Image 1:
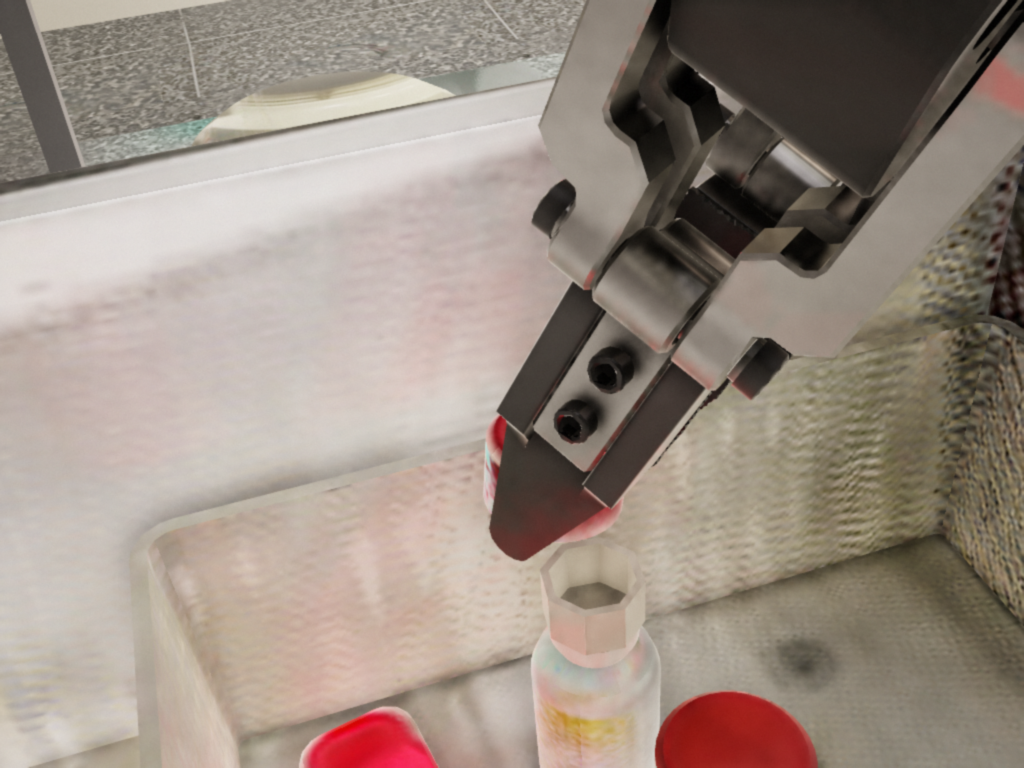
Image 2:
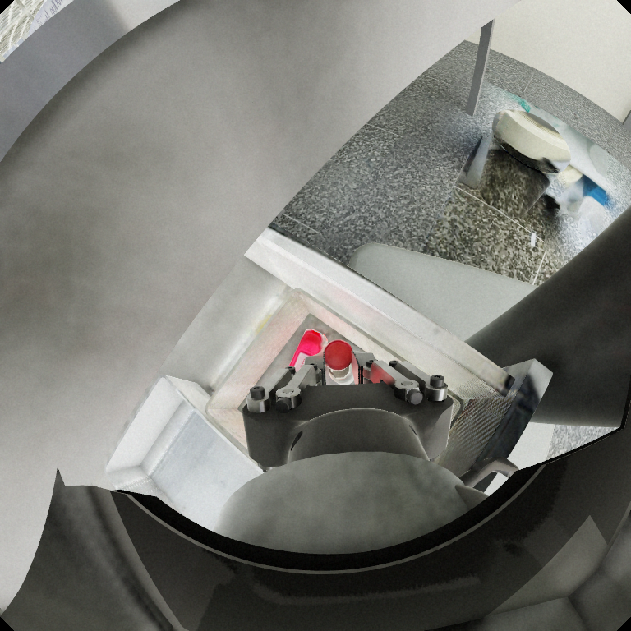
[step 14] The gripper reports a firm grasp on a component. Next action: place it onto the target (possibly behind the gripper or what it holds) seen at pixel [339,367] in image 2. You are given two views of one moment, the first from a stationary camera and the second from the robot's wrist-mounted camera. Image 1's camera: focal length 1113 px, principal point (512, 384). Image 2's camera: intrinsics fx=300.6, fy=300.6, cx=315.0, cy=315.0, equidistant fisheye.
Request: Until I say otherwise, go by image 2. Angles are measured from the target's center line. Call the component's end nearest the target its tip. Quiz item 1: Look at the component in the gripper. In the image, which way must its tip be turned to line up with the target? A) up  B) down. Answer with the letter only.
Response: B
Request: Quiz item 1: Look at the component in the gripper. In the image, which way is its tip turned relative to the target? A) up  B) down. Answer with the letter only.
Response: A
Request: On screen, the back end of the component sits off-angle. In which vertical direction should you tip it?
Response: Up
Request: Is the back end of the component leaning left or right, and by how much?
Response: Right, 8°
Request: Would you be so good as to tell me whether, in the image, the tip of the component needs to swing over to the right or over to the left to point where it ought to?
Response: It needs to swing 8° over to the right.
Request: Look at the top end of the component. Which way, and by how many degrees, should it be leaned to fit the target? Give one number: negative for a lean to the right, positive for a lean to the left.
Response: +8°
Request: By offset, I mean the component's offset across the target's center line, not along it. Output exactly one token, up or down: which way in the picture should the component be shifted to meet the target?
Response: down
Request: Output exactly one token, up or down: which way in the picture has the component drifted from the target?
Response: up
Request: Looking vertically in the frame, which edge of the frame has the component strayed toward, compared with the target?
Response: The top edge
